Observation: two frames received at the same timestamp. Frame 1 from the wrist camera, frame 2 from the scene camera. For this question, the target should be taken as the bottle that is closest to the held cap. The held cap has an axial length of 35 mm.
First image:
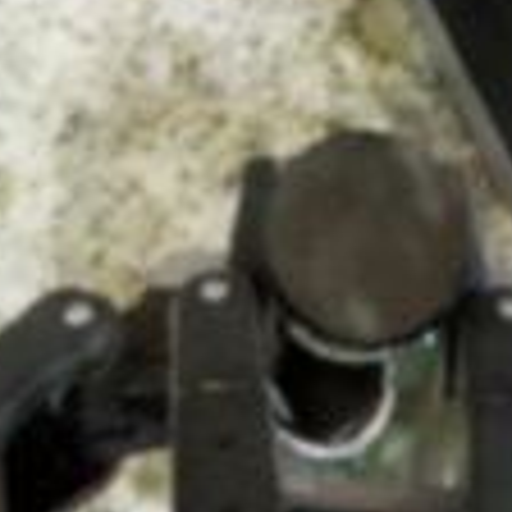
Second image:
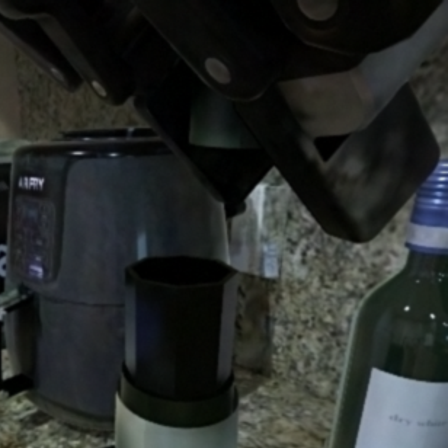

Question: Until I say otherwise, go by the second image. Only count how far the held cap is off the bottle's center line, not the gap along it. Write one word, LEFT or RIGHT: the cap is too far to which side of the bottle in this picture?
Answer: RIGHT
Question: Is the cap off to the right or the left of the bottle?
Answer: It's off to the right.
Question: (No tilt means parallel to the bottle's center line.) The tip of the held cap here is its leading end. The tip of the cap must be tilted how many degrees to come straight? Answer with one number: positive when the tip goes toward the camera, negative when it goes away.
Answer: +3°
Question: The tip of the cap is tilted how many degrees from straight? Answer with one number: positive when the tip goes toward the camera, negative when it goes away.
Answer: -3°
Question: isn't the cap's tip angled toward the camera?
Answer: no
